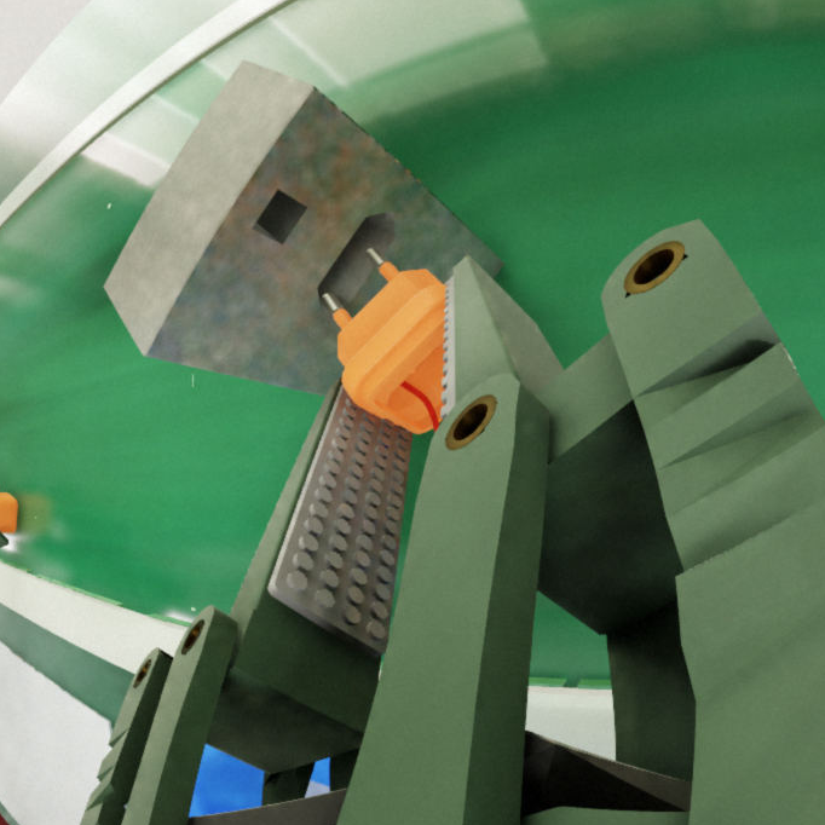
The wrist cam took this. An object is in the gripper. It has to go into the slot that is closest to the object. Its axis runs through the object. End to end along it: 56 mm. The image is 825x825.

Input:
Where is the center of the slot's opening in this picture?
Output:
(357, 261)

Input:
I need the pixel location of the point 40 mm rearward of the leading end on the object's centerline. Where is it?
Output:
(424, 363)

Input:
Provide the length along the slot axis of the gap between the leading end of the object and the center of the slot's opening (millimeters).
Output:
2.3 mm

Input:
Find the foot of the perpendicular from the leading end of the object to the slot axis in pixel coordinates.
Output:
(362, 265)

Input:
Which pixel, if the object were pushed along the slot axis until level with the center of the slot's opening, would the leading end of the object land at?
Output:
(343, 270)

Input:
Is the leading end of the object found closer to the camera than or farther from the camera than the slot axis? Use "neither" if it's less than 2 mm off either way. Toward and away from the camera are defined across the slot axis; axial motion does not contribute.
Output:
Closer

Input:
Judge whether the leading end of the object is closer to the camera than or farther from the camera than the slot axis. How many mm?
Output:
Closer, 2.5 mm

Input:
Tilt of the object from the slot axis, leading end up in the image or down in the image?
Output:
Up

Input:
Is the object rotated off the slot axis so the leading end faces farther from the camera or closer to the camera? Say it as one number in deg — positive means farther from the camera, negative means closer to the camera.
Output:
7
